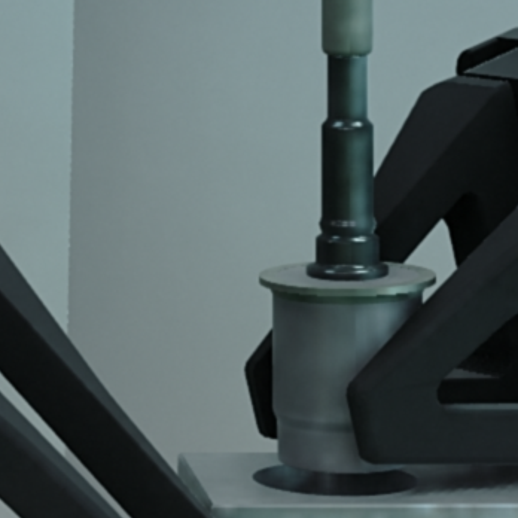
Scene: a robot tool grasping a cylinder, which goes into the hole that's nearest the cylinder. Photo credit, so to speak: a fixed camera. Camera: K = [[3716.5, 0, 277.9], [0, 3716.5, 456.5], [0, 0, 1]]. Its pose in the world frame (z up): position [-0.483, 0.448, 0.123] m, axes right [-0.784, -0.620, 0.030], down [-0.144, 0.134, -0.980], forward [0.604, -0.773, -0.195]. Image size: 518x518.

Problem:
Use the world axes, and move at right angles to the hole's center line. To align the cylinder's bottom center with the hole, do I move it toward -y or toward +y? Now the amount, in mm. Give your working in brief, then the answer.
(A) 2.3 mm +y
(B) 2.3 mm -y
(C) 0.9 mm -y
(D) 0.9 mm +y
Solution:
Move to the right ≈ -1.9 mm, along [-0.80, -0.60, 0.00]
Move away from the viewer ≈ -1.5 mm, along [0.60, -0.80, 0.00]
y: -1.9 × -0.6 + -1.5 × -0.8 = 2.3 mm
Answer: A
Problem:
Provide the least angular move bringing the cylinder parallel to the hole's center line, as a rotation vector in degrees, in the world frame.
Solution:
[2, -1, 0]
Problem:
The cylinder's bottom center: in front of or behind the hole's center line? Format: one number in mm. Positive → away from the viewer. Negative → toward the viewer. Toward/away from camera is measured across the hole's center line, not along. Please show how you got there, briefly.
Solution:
Bottom at (347, 459), hole at (335, 478)
Gap along the axis ≈ 3.3 mm
Pushed straight in, it lands at (346, 477)
Its miss has a component of 1.7 px away from the viewer
Scale that way ≈ 1.15 px/mm
Offset = 1.7 / 1.15 = 1.5 mm
Answer: 1.5
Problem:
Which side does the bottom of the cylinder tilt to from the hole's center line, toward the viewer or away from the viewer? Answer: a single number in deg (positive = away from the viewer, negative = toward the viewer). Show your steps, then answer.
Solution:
If it were straight, the cylinder would be seen about 79° from end-on
It's seen about 78° from end-on
Its top leans 79 - 78 = 1° toward the viewer, so its bottom points away from the viewer
Answer: 1
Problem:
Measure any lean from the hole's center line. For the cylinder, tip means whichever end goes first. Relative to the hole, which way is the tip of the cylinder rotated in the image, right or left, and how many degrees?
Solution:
Right, 2 degrees
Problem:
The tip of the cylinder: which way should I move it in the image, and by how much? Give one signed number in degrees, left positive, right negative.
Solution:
2°
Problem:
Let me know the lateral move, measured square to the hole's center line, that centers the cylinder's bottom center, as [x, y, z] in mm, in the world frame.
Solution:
[0.6, 2.3, 0.0]
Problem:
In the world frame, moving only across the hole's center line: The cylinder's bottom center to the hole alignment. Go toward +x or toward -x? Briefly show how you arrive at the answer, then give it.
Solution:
Move to the right ≈ -1.9 mm, along [-0.80, -0.60, 0.00]
Move away from the viewer ≈ -1.5 mm, along [0.60, -0.80, 0.00]
x: -1.9 × -0.8 + -1.5 × 0.6 = 0.6 mm
Answer: +x
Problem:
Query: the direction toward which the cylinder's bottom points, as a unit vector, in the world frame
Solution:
[-0.02, -0.03, -1.00]
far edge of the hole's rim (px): (336, 462)
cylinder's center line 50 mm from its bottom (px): (347, 174)
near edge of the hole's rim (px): (335, 496)
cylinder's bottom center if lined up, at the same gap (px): (336, 460)
